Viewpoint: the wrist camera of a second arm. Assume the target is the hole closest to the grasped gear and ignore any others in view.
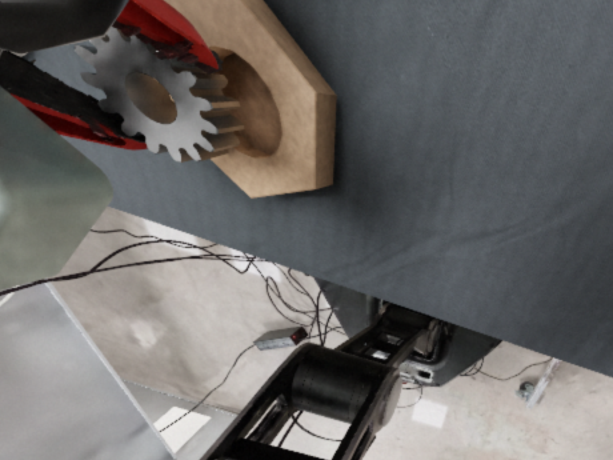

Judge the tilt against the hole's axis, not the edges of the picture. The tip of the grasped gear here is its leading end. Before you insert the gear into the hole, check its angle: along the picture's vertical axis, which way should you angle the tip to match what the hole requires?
Down
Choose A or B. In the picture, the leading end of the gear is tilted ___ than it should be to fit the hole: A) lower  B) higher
B
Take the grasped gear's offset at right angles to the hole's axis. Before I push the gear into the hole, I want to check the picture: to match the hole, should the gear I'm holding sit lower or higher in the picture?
lower
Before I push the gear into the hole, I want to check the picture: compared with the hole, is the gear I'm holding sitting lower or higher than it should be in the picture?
higher
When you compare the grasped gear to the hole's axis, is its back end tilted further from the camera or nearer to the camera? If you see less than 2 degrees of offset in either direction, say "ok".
Nearer
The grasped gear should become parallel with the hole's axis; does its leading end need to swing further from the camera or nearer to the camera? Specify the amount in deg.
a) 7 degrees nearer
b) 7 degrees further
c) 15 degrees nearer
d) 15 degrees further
c
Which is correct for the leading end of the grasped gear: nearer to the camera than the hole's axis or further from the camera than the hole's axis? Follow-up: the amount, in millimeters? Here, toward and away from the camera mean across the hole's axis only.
Further, 7.3 mm
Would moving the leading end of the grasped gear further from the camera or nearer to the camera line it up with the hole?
Nearer
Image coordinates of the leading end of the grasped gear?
(189, 98)
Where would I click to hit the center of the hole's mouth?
(239, 107)
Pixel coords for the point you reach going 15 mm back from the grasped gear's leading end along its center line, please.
(168, 98)
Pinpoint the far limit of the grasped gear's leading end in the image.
(136, 95)
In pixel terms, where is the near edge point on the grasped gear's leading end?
(239, 101)
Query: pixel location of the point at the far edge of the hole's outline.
(200, 104)
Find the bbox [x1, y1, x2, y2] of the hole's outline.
[193, 46, 282, 158]
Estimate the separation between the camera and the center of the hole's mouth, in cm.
25.0 cm
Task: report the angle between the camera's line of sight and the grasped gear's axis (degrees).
28 degrees
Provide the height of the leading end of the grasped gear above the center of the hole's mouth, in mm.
20.3 mm
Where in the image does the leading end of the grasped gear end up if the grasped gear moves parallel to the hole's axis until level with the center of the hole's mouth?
(223, 101)
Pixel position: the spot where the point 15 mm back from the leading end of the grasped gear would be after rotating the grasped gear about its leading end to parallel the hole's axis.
(158, 96)
